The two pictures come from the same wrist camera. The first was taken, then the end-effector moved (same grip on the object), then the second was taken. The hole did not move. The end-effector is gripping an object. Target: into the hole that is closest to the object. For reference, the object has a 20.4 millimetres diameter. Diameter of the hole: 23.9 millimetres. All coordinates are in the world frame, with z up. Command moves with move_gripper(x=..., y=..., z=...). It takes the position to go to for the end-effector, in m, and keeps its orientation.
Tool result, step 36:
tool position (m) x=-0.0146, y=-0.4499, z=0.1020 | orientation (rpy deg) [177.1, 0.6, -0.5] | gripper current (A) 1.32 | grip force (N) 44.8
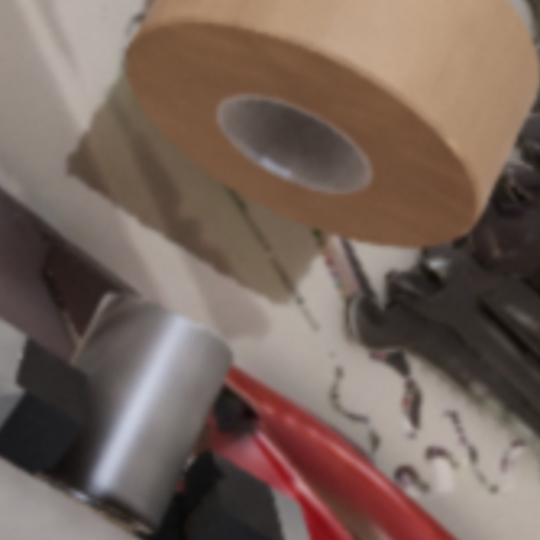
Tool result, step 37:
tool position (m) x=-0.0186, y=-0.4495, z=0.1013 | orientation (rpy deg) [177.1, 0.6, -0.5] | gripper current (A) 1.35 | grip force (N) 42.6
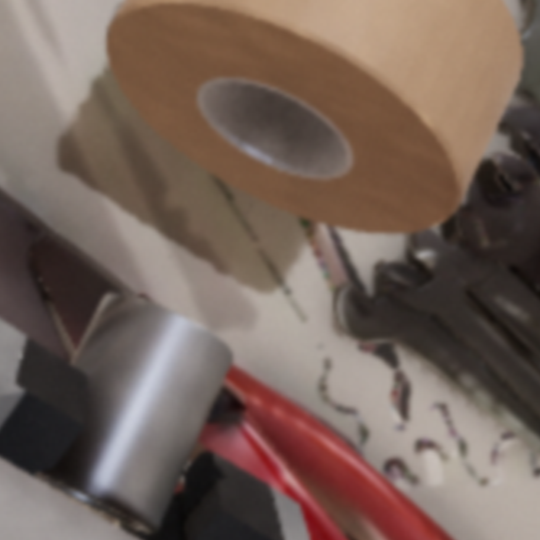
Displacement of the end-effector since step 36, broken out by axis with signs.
x=-0.0040, y=0.0004, z=-0.0007
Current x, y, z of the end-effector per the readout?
x=-0.0186, y=-0.4495, z=0.1013
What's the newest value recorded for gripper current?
1.35 A
